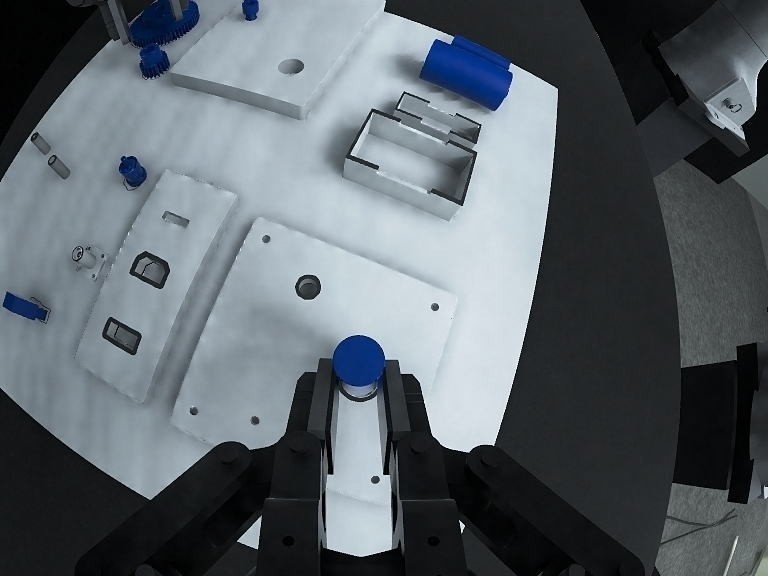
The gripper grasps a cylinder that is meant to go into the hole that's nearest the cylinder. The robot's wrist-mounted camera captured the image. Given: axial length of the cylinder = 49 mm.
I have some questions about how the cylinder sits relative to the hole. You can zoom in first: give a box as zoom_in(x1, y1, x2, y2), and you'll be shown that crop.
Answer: zoom_in(320, 330, 420, 430)
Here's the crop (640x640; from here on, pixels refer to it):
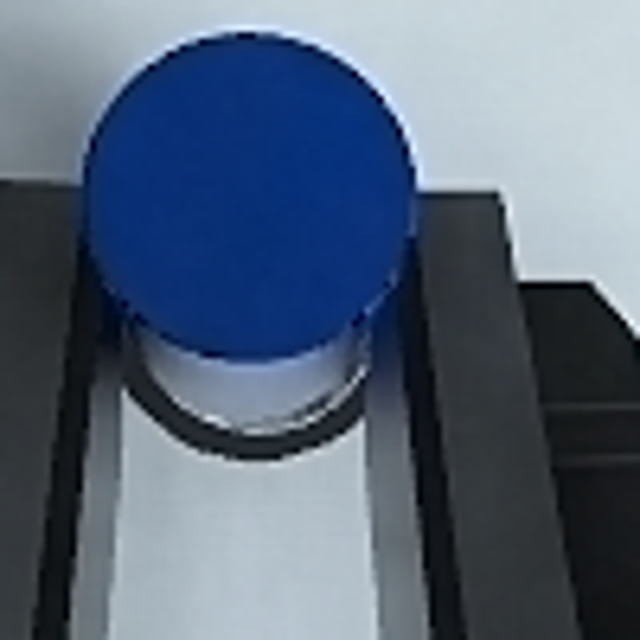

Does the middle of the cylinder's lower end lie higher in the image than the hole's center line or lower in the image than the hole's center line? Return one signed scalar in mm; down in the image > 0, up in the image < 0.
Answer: -0.5

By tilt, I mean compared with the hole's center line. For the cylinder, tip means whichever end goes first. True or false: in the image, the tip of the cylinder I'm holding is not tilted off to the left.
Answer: True

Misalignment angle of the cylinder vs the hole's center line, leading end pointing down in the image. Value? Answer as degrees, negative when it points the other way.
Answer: 6
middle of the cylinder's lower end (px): (246, 305)
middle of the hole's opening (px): (258, 313)
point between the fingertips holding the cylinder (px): (246, 388)
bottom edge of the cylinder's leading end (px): (245, 422)
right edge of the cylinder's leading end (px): (363, 305)
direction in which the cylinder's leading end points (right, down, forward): [-0.07, 0.35, 0.93]
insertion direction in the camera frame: [-0.18, 0.25, 0.95]

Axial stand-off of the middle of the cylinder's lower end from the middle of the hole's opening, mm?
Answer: Can't tell exactly when looking along the axis: probably 0 to 17 mm. A side view would settle it.
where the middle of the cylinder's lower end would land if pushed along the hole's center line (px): (232, 306)
